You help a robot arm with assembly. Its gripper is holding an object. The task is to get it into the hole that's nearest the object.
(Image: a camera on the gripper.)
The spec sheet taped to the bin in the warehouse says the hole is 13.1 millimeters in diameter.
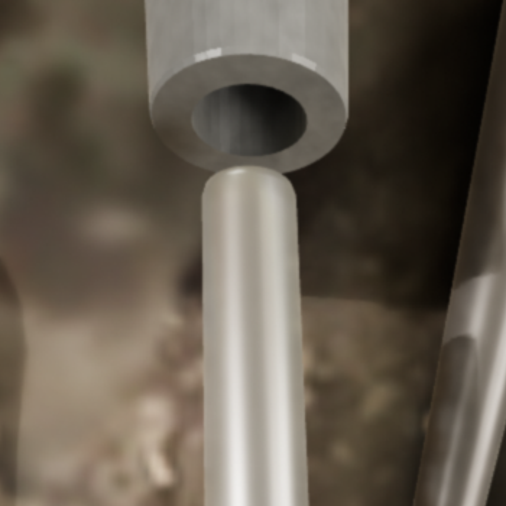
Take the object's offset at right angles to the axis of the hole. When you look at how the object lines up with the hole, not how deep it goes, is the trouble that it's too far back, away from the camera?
No
